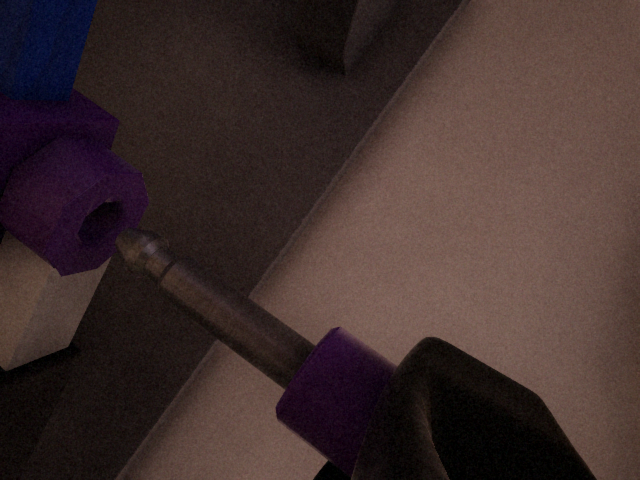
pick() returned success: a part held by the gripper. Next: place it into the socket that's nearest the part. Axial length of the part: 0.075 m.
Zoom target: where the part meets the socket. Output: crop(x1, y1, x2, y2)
crop(0, 110, 260, 370)
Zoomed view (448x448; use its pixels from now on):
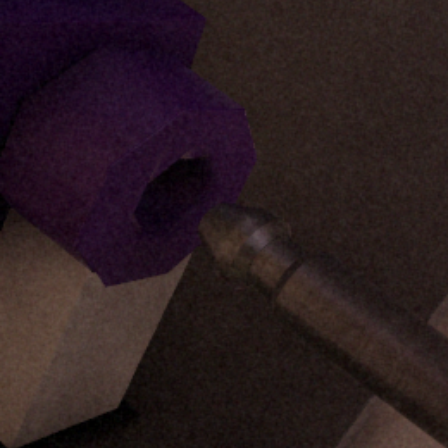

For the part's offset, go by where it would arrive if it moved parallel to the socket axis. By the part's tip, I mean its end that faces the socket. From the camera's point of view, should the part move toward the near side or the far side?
Toward the far side.

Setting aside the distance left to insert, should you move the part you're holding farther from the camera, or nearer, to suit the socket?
Farther

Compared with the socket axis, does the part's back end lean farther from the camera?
no

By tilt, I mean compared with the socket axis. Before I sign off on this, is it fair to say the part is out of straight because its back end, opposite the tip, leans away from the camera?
No

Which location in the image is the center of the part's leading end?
(212, 219)

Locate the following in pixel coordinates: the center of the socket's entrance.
(174, 197)

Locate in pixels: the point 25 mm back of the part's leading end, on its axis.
(413, 367)

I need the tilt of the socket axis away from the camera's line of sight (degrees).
60°

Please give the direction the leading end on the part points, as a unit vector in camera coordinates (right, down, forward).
[-0.82, -0.54, 0.20]

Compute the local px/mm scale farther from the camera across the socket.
5.1

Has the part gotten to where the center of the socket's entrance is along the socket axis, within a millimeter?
no

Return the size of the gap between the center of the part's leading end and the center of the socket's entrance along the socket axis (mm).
8.2 mm

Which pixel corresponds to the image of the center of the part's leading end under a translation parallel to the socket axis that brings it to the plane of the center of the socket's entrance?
(150, 174)
